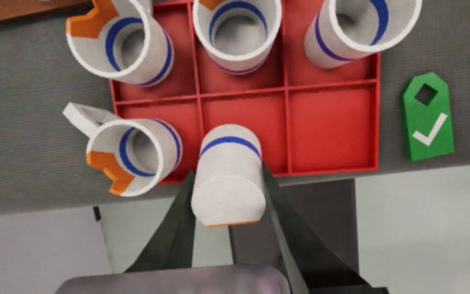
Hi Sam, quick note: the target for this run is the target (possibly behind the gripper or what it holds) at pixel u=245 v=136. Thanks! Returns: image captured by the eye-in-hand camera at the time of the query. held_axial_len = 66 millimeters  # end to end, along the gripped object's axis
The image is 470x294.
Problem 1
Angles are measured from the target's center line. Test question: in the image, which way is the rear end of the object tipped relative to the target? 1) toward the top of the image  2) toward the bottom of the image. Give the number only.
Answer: 2
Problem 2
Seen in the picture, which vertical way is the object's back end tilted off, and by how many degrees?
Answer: Down, 18.7°
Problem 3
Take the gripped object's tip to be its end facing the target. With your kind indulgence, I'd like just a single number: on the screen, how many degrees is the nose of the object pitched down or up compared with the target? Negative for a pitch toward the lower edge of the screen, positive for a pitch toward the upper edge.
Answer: +18.7°
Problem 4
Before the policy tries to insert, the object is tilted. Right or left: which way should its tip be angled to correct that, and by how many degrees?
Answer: Right, 2.1 degrees
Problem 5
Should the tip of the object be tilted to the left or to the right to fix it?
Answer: The tip should be tilted to the right.
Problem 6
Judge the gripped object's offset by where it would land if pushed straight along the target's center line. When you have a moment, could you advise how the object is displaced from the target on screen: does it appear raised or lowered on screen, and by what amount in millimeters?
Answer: Lowered, 12.7 mm
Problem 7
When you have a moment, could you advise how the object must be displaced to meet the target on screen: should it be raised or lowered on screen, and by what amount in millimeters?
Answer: Raised, 12.7 mm
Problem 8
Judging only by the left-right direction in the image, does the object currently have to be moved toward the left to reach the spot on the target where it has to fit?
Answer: No
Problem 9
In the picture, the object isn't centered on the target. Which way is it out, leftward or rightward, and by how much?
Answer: Leftward, 12.4 mm
